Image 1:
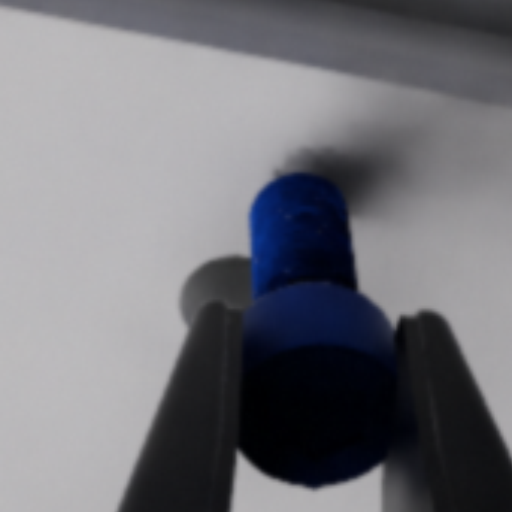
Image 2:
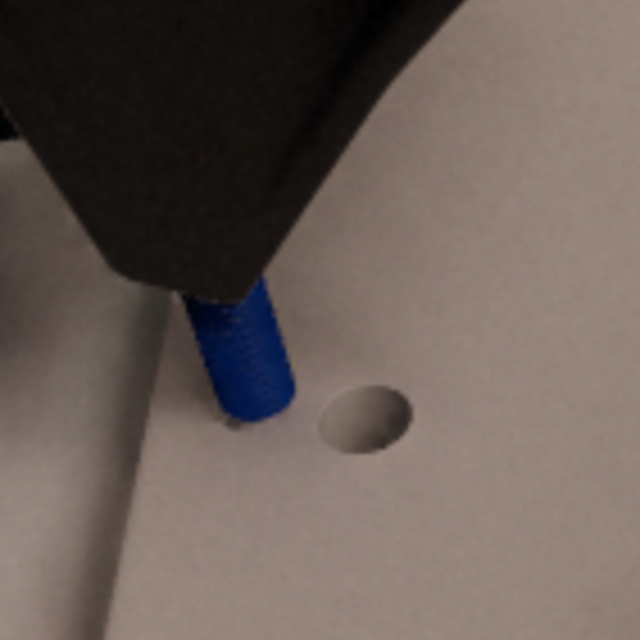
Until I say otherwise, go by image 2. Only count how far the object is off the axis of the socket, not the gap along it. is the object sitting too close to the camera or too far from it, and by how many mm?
too far from the camera, 5.6 mm
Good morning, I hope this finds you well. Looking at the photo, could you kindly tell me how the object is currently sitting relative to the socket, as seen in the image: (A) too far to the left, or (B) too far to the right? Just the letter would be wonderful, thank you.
A
